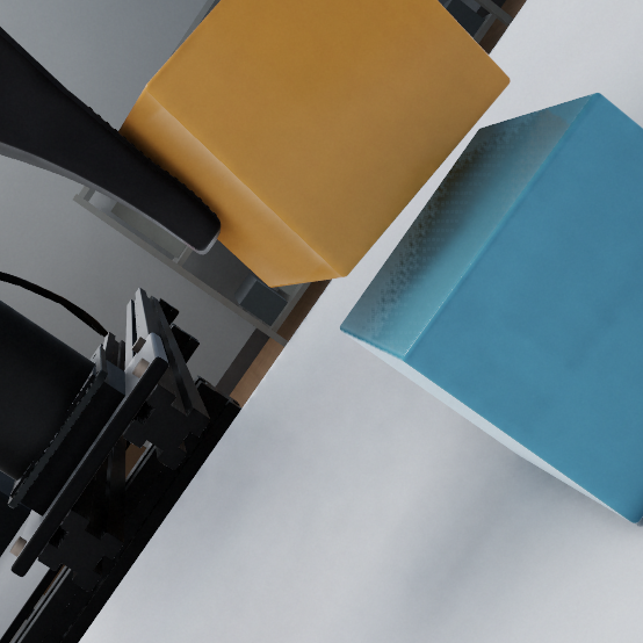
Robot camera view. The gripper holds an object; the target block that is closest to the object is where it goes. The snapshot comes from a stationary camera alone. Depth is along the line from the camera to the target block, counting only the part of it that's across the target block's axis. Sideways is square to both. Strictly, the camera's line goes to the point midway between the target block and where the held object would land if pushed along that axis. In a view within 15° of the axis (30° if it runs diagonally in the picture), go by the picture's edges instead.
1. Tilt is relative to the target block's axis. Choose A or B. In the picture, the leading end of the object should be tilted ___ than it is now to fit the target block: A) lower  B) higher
B

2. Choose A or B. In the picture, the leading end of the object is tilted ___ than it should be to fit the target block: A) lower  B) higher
A

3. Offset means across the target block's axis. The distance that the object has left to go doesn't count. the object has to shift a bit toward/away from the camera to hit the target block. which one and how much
toward, 24.1 mm

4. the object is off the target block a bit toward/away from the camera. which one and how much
away, 24.1 mm

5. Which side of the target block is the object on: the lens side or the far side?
the far side
